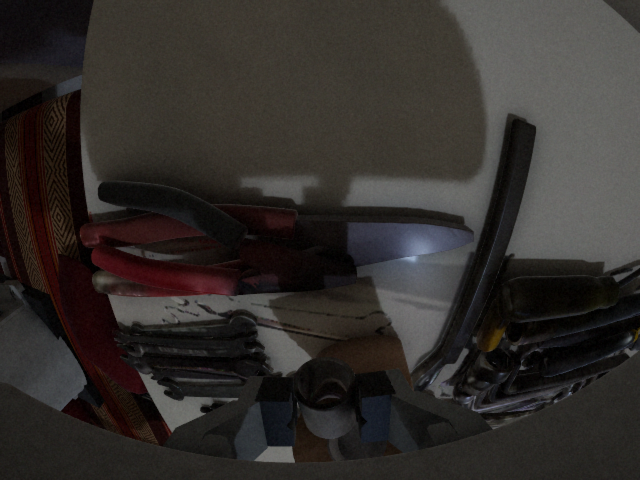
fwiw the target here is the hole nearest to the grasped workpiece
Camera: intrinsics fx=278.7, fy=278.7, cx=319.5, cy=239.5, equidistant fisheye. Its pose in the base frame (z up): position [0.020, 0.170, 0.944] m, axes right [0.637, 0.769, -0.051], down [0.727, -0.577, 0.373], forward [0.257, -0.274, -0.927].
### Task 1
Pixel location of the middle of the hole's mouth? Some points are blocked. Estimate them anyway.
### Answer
(356, 442)
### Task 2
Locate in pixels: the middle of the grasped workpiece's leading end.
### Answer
(330, 415)
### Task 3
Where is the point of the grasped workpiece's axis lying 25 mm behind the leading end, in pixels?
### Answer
(324, 383)
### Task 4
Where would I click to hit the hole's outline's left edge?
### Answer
(328, 443)
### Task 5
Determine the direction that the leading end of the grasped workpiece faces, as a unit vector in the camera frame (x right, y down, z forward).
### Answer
[0.11, 0.88, 0.47]
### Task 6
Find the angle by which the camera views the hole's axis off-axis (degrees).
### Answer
10 deg
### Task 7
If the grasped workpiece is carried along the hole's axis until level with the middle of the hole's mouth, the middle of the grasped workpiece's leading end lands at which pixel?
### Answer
(339, 417)
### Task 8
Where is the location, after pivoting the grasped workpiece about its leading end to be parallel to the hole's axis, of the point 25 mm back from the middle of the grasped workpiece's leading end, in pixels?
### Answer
(309, 411)
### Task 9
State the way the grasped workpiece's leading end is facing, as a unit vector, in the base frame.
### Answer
[0.83, -0.55, -0.11]
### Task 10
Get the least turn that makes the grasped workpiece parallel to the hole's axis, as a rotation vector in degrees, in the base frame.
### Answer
[13, 17, 11]
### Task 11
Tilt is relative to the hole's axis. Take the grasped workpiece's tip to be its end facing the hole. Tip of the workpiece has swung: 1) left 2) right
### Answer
1
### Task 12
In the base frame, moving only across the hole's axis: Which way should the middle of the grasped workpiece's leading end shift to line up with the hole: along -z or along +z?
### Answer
+z
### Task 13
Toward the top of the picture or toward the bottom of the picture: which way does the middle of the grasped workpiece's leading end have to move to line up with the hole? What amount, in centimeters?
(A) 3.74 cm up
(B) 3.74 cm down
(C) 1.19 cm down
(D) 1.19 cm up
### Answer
C
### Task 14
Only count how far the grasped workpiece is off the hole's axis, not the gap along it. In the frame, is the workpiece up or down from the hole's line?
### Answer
It's up from the line in the frame.
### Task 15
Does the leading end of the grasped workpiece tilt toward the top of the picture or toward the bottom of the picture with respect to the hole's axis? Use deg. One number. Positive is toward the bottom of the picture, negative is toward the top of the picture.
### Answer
22
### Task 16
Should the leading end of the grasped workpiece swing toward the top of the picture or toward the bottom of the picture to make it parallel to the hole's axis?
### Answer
Up
